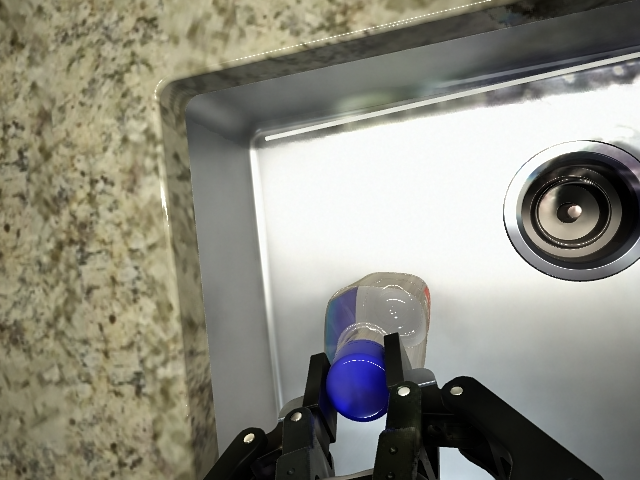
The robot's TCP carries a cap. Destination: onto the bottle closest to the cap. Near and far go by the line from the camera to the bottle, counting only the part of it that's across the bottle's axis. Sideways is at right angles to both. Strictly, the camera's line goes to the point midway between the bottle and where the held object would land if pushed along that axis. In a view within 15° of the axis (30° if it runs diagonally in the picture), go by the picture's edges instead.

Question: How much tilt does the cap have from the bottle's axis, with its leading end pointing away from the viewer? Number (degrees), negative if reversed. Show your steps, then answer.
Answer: Leading end at (364, 371)
20 mm back along its center line: (360, 388)
If it were straight, that would be at (356, 384)
The difference has a component of 0.9 px away from the viewer
At about 2.22 px/mm, that's 0.9 / 2.22 = 0.4 mm
Its rear end leans asin(0.4 / 20) = 1° that way, so its leading end points toward the viewer
So: -1
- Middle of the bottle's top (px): (358, 360)
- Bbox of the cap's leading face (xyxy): [331, 339, 397, 403]
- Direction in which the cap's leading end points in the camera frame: [0.18, -0.08, 0.98]
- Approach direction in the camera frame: [0.26, -0.01, 0.97]
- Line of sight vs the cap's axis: 22 deg
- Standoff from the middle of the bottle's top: 16.2 mm
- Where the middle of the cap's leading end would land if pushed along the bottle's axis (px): (369, 361)
